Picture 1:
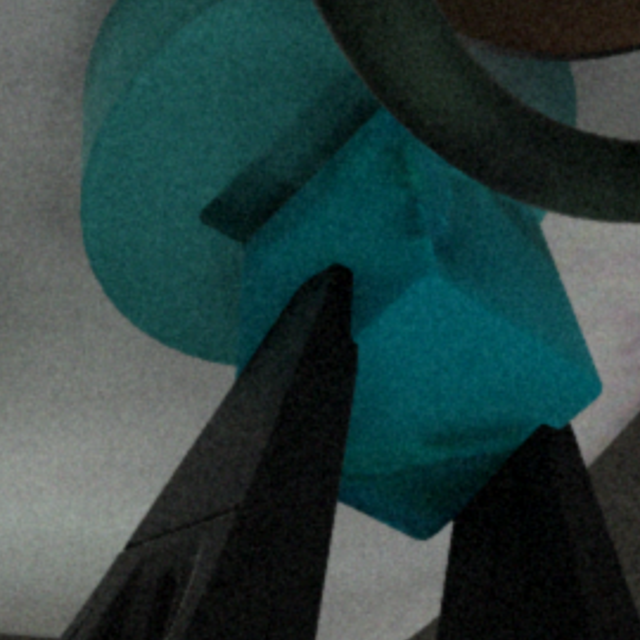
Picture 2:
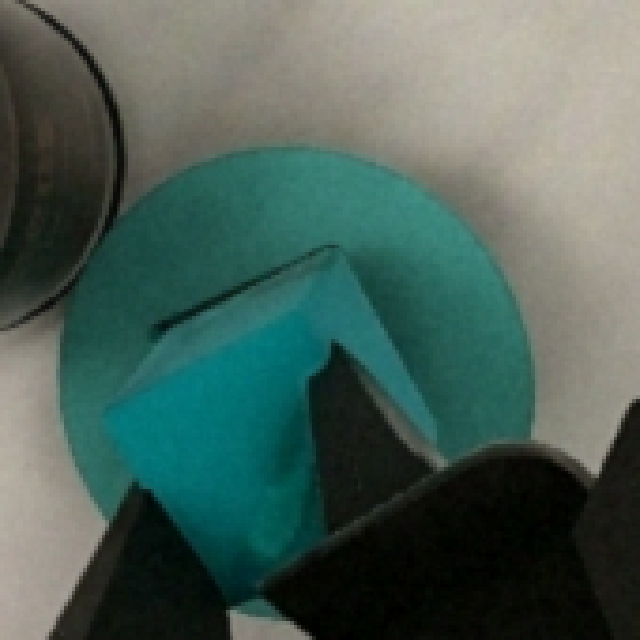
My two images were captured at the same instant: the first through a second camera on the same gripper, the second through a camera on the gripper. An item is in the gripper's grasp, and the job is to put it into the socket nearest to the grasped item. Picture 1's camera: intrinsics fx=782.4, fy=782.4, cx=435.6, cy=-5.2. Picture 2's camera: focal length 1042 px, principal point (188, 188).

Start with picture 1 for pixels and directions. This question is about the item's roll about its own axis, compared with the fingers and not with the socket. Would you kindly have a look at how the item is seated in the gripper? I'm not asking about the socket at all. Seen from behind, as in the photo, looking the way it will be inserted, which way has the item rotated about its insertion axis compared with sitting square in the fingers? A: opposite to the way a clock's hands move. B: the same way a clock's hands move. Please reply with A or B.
B

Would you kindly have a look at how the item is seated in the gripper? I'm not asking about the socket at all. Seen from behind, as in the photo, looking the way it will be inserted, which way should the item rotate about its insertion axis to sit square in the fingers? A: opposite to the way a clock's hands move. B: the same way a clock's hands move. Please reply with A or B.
A

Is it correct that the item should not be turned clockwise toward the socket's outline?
No

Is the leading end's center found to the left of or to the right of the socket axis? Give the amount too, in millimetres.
right, 2.8 mm

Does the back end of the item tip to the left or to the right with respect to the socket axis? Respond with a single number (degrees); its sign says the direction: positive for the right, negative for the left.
-8

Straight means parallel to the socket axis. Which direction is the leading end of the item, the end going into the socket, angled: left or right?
right

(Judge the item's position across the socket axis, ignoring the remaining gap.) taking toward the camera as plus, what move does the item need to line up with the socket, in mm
+3.5 mm

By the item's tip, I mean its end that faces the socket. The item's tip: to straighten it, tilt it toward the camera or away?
Toward, by 7°.

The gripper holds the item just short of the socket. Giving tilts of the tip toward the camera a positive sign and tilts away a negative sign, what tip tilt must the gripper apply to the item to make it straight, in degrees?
+7°
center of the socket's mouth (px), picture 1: (357, 186)
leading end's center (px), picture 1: (391, 224)
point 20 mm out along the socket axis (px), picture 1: (390, 263)
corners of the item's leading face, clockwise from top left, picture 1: (233, 241), (394, 90), (537, 209), (388, 339)
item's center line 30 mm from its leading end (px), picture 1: (421, 358)
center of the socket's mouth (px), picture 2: (285, 385)
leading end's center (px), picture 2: (298, 379)
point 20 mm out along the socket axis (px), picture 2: (273, 407)
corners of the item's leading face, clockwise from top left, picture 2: (163, 331), (337, 242), (443, 430), (262, 507)
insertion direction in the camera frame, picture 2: [0.20, -0.01, 0.98]
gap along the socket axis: 9.0 mm
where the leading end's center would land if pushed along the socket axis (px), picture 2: (302, 370)
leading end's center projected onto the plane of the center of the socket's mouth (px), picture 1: (376, 192)

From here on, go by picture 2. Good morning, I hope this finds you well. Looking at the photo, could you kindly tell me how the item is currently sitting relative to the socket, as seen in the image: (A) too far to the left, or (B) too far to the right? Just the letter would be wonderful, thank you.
B

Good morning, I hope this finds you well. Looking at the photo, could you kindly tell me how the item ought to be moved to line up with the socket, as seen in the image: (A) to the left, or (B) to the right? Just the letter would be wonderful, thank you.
A
